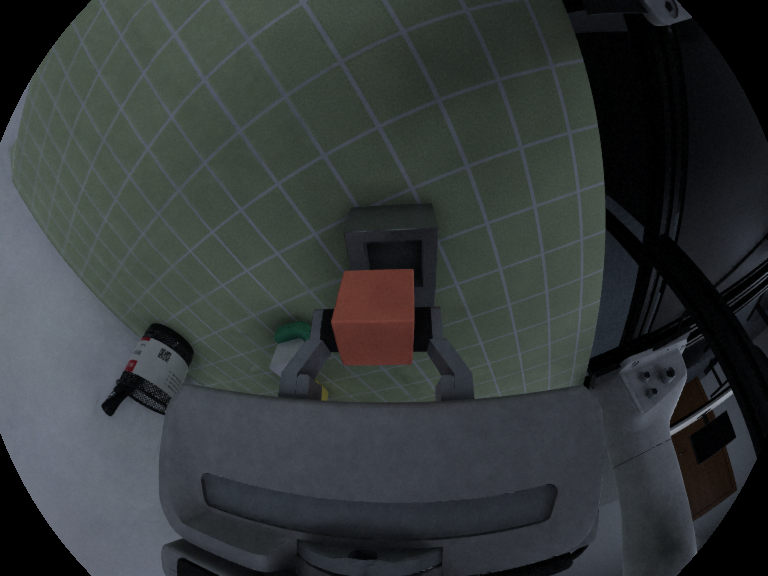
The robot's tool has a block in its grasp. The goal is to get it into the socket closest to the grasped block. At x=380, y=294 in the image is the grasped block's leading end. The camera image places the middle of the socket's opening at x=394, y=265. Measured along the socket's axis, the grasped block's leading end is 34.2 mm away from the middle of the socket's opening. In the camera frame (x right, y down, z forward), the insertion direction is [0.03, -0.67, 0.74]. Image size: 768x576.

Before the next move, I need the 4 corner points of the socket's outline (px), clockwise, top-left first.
x=362, y=242, x=423, y=239, x=423, y=286, x=369, y=288

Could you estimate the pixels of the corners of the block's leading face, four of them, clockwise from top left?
x=343, y=269, x=413, y=268, x=411, y=316, x=352, y=316

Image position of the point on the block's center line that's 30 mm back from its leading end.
x=377, y=340

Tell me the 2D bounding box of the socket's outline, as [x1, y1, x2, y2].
[362, 239, 423, 288]

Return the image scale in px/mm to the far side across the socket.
1.2

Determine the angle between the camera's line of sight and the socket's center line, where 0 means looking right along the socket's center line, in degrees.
38°

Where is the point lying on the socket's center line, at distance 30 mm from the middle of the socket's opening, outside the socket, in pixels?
x=394, y=298

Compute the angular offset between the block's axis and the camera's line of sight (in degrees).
45°

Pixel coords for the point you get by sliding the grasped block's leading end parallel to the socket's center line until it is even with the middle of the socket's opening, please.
x=382, y=256

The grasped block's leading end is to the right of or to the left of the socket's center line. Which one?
left

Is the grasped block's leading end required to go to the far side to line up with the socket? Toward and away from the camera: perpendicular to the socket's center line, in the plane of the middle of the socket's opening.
yes

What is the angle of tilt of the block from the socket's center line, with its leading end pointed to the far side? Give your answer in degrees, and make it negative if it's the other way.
-1

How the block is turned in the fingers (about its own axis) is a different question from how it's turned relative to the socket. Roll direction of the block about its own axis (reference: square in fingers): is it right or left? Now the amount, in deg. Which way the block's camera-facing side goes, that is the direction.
right, 1°

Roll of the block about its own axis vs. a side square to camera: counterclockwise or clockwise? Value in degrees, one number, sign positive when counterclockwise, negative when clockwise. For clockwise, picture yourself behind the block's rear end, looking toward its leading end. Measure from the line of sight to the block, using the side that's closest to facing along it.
6

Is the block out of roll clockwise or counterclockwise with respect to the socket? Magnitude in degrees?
clockwise, 2°

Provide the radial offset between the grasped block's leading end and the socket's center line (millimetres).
11 mm
